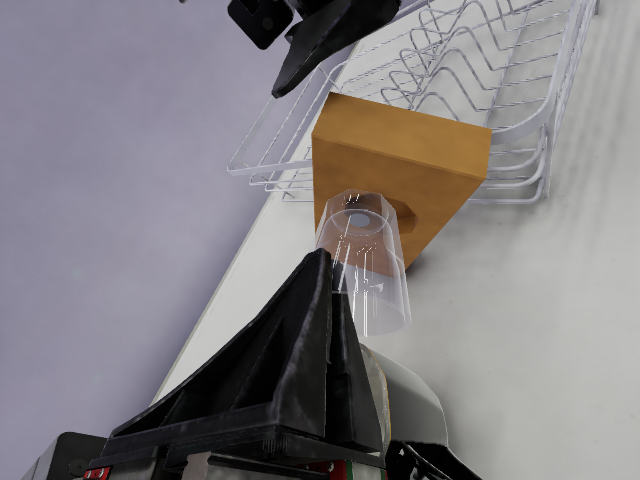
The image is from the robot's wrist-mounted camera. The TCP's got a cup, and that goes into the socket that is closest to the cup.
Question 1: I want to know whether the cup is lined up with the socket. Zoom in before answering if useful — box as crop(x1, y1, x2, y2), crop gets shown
crop(270, 140, 510, 380)
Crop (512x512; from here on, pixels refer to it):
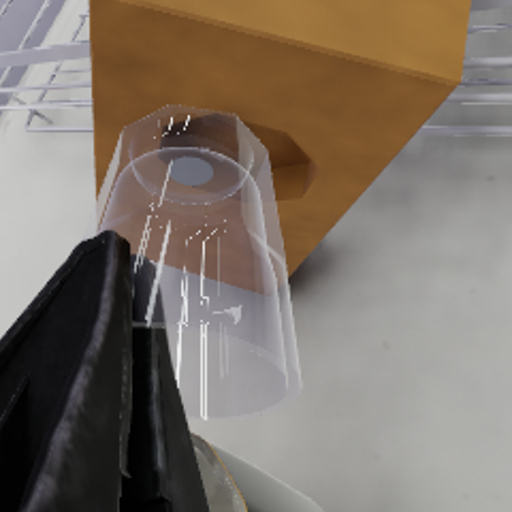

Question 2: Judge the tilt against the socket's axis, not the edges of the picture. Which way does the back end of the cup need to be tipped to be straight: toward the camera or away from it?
The back end needs to be tipped away from the camera.

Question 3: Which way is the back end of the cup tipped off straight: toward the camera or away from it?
The back end is tipped toward the camera.

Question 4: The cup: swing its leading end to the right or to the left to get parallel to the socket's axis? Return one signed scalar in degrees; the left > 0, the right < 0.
-9.1

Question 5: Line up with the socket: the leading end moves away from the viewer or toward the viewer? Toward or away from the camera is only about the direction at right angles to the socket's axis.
Away

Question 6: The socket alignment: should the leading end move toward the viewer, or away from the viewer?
Away

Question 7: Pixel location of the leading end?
[190, 157]

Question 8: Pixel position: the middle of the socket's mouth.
[234, 163]

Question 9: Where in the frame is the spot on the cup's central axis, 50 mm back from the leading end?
[175, 299]

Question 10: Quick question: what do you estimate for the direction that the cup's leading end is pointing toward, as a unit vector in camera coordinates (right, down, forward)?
[0.15, -0.81, 0.56]

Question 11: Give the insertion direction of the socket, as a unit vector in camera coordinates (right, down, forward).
[0.31, -0.87, 0.38]

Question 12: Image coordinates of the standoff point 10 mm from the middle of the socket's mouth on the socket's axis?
[227, 190]

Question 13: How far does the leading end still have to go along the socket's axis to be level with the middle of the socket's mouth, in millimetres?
5.5 mm

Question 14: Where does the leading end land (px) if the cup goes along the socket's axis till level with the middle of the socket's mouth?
[194, 142]

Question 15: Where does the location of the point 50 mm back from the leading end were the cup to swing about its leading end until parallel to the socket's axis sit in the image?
[144, 305]
